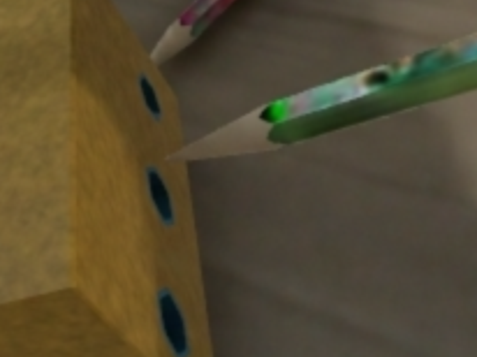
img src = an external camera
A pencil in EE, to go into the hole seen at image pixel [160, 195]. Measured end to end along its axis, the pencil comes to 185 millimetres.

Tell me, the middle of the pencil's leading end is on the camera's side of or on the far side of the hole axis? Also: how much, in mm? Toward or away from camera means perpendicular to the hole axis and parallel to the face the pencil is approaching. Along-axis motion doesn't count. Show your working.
Leading end at (166, 160), hole at (160, 195)
Gap along the axis ≈ 5.3 mm
Pushed straight in, it lands at (137, 169)
Its miss has a component of 12.4 px towards the camera
Scale that way ≈ 1.66 px/mm
Offset = 12.4 / 1.66 = 7.5 mm
Answer: 7.5 mm to the camera's side
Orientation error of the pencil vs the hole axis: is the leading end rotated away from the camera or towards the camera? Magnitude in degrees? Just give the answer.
10 degrees away
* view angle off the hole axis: 74 degrees
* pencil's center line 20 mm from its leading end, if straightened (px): (287, 122)
